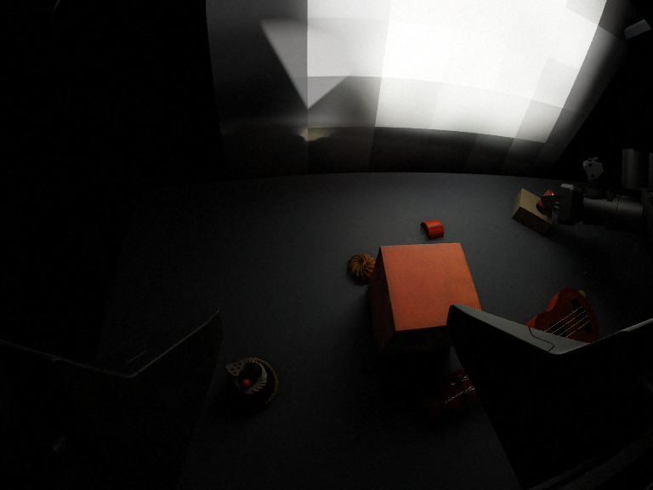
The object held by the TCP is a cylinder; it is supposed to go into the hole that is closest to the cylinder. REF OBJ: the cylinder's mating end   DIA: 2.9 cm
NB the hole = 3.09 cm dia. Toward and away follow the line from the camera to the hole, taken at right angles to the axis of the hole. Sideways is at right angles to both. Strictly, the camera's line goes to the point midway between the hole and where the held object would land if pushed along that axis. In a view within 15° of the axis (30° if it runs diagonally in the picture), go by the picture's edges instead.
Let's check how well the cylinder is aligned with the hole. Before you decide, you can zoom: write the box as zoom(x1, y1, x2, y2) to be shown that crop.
zoom(490, 140, 590, 240)
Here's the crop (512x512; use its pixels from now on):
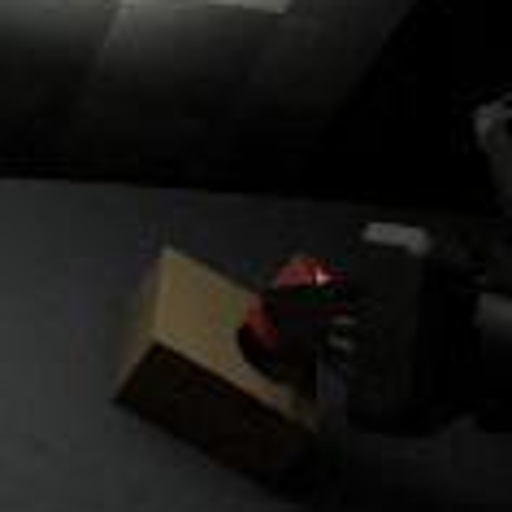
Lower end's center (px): (272, 339)
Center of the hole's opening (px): (268, 353)
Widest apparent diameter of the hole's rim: 80 px
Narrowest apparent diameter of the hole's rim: 42 px
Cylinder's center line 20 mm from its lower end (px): (305, 302)
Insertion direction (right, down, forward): [-0.03, 0.57, 0.82]
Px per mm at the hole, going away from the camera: 1.4
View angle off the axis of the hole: 57 degrees
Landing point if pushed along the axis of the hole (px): (265, 348)

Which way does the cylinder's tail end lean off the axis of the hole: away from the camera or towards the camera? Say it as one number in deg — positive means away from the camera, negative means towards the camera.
14
